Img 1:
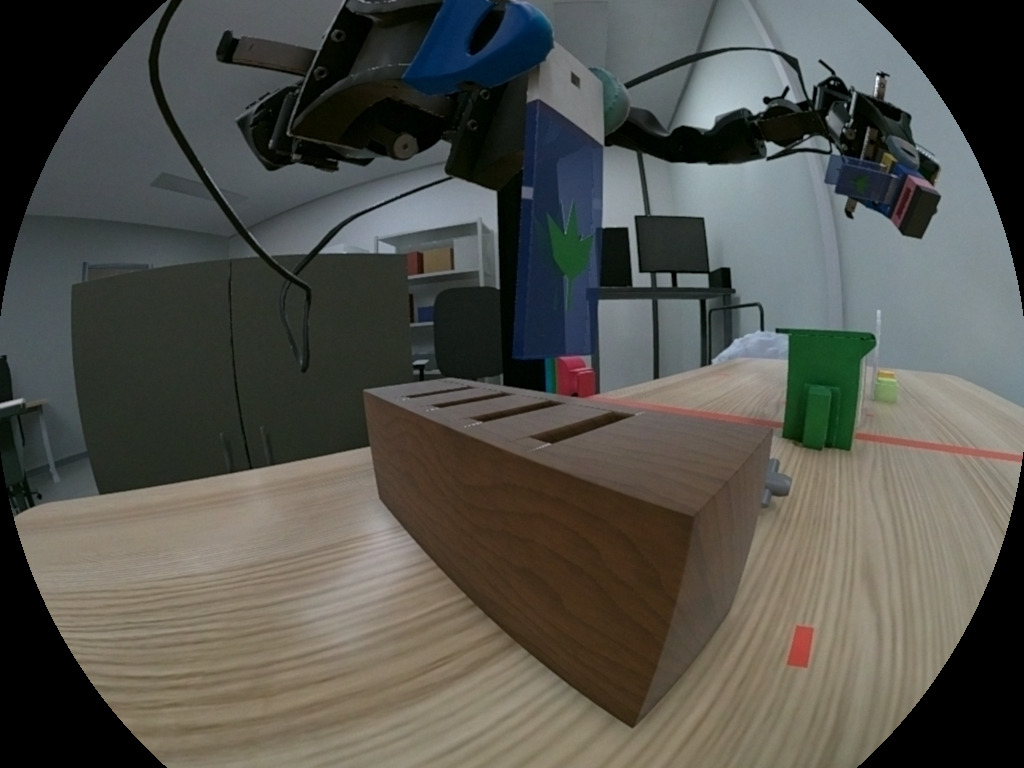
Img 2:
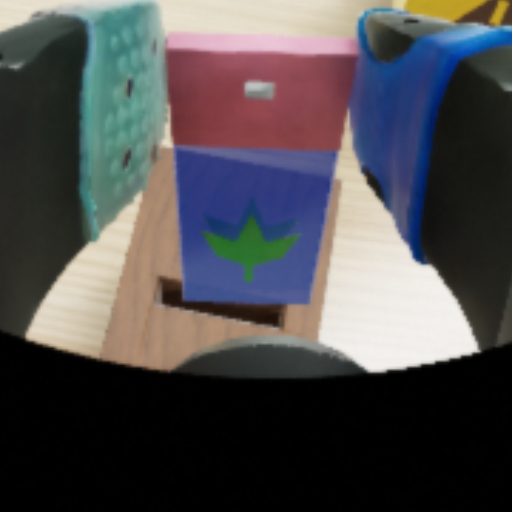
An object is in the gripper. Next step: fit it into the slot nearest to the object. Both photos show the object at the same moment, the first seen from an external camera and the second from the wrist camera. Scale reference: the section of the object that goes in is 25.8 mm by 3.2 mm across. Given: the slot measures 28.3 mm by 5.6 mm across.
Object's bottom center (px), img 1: (558, 356)
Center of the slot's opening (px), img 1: (587, 425)
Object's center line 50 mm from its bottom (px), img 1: (569, 139)
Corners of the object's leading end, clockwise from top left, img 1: (511, 358), (584, 353), (595, 355), (523, 360)
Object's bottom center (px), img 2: (247, 296)
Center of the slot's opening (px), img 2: (219, 303)
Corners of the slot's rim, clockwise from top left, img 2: (158, 277), (286, 302), (281, 329), (152, 303)
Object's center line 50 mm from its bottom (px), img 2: (255, 154)
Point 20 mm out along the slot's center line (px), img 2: (223, 270)
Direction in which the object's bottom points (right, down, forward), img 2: [-0.02, 0.62, 0.78]
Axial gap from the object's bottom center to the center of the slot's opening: 15.8 mm
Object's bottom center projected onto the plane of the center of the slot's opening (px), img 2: (242, 321)
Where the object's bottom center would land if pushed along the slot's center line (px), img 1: (560, 427)
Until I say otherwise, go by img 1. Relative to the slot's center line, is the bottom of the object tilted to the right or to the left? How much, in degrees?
Left, 6°
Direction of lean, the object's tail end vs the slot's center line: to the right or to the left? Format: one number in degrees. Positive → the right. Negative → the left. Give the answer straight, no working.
6
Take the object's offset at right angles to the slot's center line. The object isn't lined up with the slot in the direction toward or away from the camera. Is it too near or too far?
Too near
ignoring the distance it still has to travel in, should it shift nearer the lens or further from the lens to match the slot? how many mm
further from the lens, 2.1 mm
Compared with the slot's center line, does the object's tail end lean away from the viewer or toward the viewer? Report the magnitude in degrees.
Toward, 1°
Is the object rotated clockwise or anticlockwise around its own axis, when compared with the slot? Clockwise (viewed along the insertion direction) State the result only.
Anticlockwise
